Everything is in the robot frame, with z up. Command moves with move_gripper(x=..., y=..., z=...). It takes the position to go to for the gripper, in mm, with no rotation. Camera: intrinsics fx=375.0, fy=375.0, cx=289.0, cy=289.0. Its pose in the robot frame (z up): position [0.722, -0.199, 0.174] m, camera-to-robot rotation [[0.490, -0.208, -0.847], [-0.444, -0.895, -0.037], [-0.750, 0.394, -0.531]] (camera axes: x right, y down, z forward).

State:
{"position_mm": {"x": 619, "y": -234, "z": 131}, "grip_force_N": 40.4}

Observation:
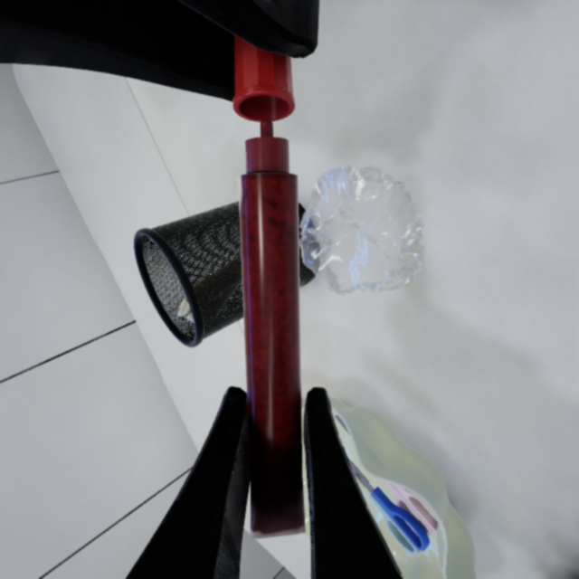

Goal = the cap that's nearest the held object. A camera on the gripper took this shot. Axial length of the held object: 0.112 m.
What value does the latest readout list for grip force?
40.4 N

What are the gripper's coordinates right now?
{"x": 619, "y": -234, "z": 131}
